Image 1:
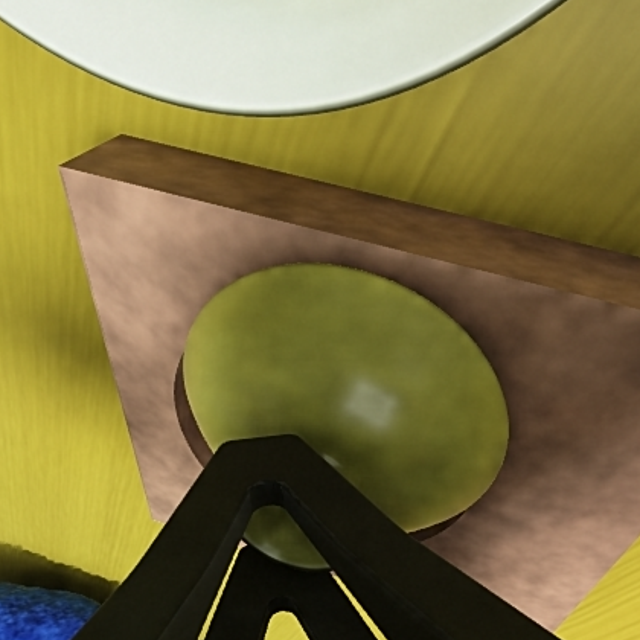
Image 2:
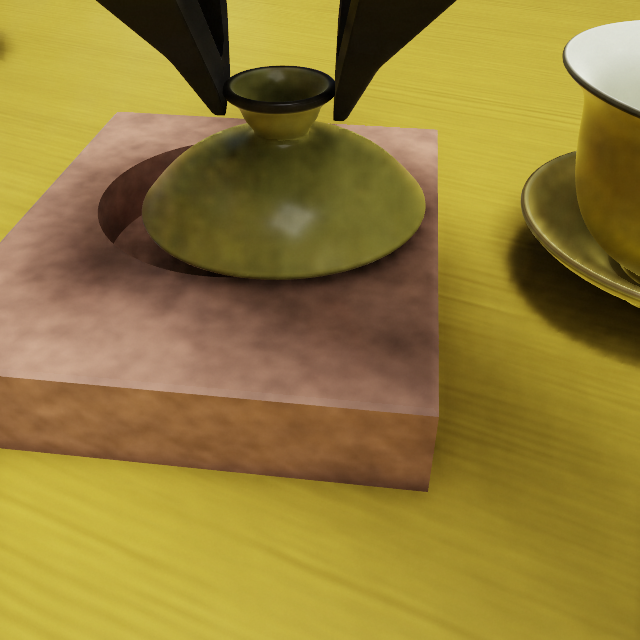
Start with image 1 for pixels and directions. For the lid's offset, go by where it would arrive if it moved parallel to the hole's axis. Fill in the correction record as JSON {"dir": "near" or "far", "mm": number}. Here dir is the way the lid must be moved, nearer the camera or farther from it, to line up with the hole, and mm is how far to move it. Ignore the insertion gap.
{"dir": "far", "mm": 12.5}

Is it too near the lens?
Yes

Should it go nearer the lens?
No

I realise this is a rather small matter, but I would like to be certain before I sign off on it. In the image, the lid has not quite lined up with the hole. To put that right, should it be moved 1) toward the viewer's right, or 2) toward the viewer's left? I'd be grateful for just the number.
2

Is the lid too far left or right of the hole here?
right

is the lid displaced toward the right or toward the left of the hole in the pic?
toward the right
